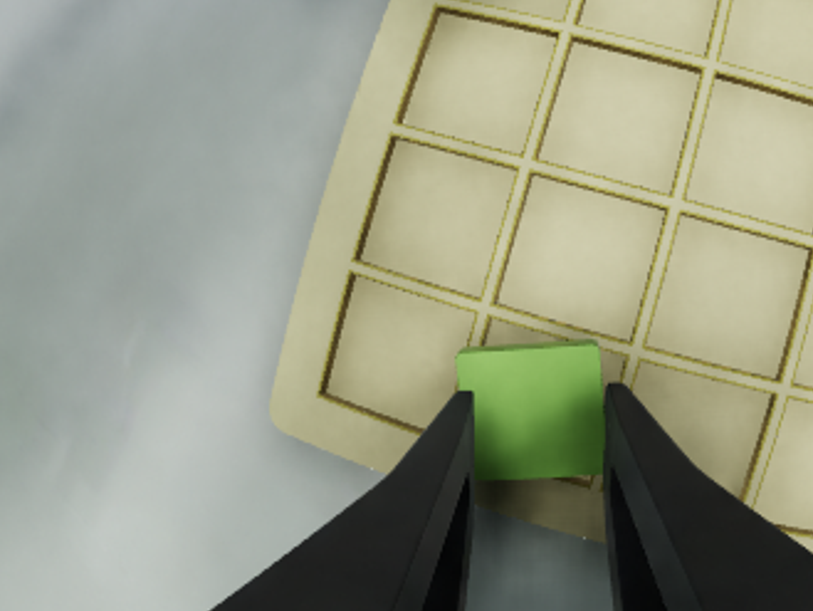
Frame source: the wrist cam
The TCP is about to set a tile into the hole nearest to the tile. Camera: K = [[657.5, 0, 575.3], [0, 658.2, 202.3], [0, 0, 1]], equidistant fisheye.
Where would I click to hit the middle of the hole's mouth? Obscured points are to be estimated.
(538, 403)
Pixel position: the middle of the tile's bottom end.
(534, 408)
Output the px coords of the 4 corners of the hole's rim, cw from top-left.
(489, 317), (626, 356), (588, 485), (454, 444)
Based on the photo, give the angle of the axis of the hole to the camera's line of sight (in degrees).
12°
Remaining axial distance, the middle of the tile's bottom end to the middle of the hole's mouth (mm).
Can't tell exactly when looking along the axis: about 0 to 11 mm. A look from the side would settle it.
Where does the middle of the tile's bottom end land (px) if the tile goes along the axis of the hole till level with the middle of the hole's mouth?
(537, 404)
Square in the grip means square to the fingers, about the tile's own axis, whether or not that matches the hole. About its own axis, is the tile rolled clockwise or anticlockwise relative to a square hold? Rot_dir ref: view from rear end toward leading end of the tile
anticlockwise
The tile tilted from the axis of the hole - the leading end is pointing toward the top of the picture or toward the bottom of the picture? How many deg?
up, 12°
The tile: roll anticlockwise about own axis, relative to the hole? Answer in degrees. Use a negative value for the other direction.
20
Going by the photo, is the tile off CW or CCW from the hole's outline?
It's off 20° CCW.
